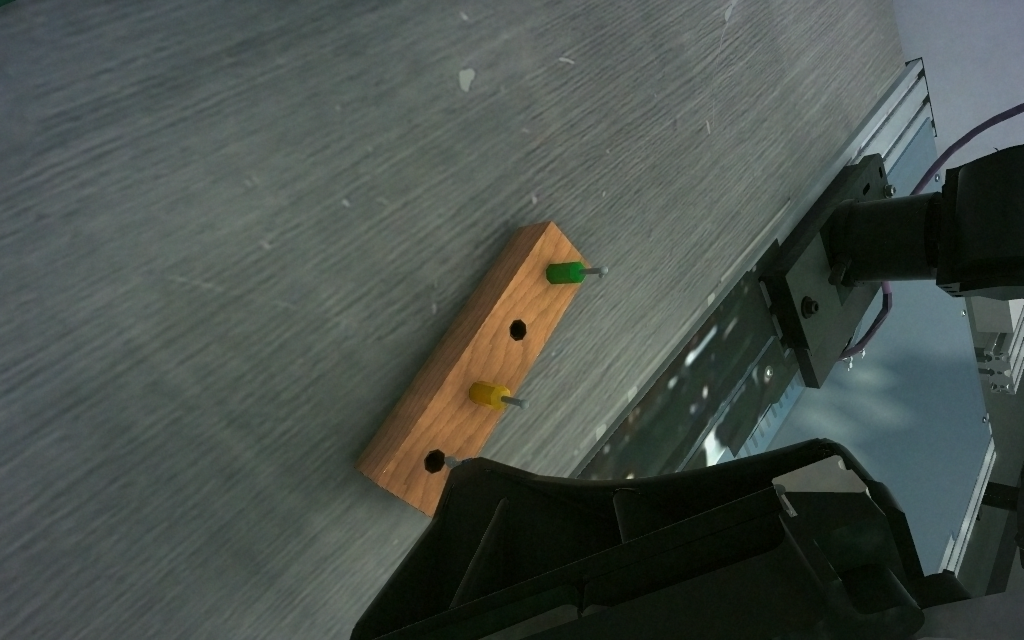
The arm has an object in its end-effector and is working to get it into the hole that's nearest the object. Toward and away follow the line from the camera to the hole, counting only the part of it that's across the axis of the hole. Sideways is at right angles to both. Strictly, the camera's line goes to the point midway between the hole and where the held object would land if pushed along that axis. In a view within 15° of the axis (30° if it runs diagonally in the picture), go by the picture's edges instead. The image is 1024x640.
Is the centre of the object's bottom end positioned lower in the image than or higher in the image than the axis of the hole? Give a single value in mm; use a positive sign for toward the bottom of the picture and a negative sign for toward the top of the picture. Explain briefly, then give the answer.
Leading end at (445, 458), hole at (434, 461)
Gap along the axis ≈ 5.4 mm
Pushed straight in, it lands at (439, 455)
Its miss has a component of 7.0 px toward the top of the picture
Scale that way ≈ 2.68 px/mm
Offset = 7.0 / 2.68 = 2.6 mm
Answer: -2.6
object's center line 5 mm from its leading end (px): (451, 462)
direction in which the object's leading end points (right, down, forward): [-0.57, -0.03, 0.82]
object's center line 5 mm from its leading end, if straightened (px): (452, 462)
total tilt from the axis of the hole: 1°
